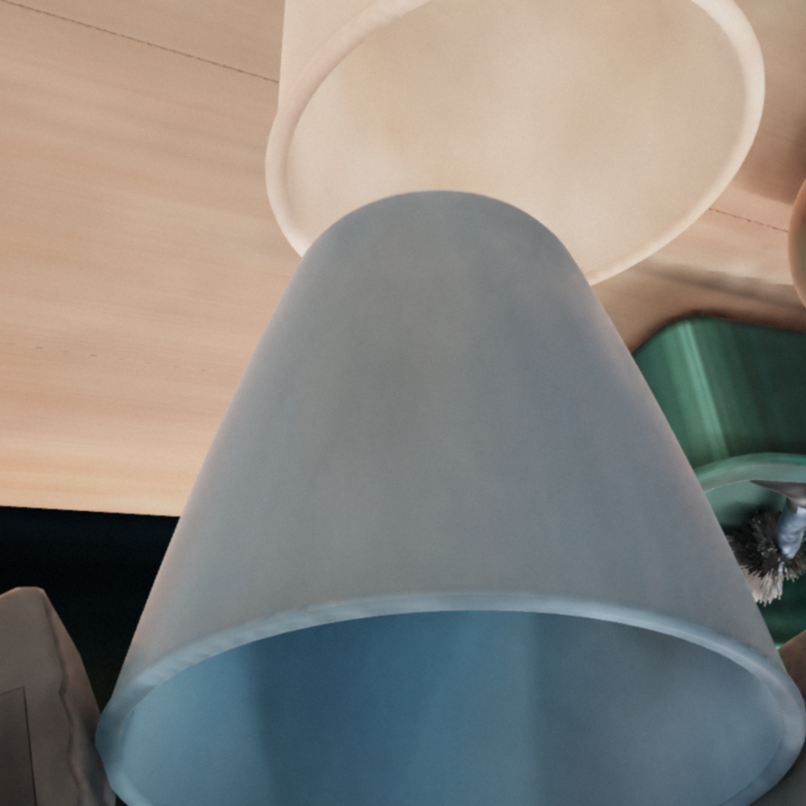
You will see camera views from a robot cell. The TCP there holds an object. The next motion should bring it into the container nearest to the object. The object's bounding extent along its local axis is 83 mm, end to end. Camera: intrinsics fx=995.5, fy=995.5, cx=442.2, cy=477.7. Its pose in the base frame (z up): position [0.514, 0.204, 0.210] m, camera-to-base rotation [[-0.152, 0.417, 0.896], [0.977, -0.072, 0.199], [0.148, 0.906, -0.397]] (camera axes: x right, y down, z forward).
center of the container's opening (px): (515, 174)
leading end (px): (435, 304)
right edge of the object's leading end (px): (578, 281)
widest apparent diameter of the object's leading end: 285 px
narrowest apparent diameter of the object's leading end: 215 px
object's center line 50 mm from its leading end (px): (444, 550)
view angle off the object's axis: 42°
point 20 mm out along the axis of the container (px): (535, 264)
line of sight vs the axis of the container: 51°
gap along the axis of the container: 25.6 mm
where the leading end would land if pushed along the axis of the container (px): (415, 184)
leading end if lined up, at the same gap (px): (541, 291)
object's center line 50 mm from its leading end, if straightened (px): (484, 583)

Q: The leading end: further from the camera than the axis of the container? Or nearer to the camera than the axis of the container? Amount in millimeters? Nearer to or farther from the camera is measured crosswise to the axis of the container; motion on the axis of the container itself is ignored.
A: nearer, 3.1 mm

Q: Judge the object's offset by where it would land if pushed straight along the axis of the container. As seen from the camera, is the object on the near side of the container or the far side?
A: near

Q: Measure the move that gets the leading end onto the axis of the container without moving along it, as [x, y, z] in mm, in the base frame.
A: [-2.5, 18.1, 0.0]

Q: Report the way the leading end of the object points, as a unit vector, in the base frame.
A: [0.22, 0.15, -0.96]

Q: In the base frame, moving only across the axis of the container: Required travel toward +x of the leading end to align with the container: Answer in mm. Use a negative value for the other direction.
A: -2.5

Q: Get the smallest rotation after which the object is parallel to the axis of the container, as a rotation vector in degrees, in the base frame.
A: [-9, 13, 0]

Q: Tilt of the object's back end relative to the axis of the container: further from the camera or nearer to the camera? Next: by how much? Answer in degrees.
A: nearer, 15°

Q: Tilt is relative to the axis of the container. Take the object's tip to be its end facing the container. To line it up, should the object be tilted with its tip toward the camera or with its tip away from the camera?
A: Tilt it 15° with its tip toward the camera.
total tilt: 16°
